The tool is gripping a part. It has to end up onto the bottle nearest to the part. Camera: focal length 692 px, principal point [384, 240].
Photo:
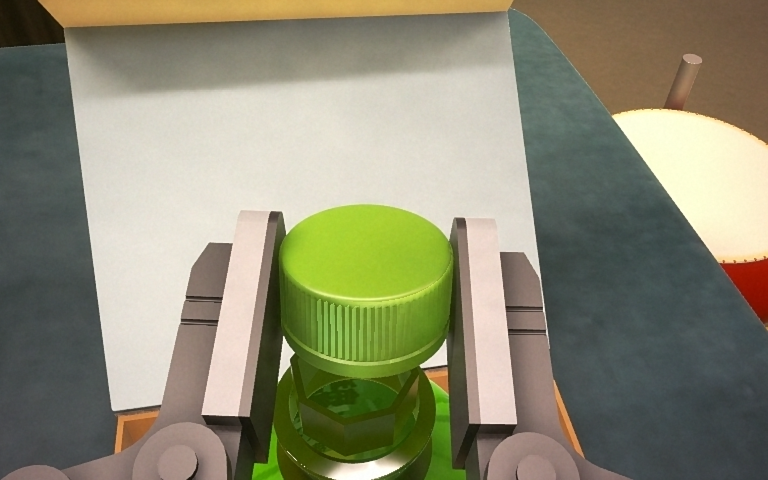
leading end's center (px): [365, 318]
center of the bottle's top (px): [354, 366]
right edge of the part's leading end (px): [448, 318]
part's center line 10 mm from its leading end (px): [366, 274]
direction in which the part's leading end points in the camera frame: [-0.02, 0.83, 0.56]
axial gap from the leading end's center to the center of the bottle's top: 12 mm
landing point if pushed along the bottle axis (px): [365, 356]
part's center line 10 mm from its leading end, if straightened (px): [366, 282]
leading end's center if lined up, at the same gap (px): [353, 328]
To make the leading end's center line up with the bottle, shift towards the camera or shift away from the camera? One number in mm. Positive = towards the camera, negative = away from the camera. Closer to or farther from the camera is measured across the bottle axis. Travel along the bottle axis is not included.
2
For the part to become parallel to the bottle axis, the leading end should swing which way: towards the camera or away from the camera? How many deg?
12 degrees away
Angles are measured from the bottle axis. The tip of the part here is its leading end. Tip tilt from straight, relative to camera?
12° toward the camera.
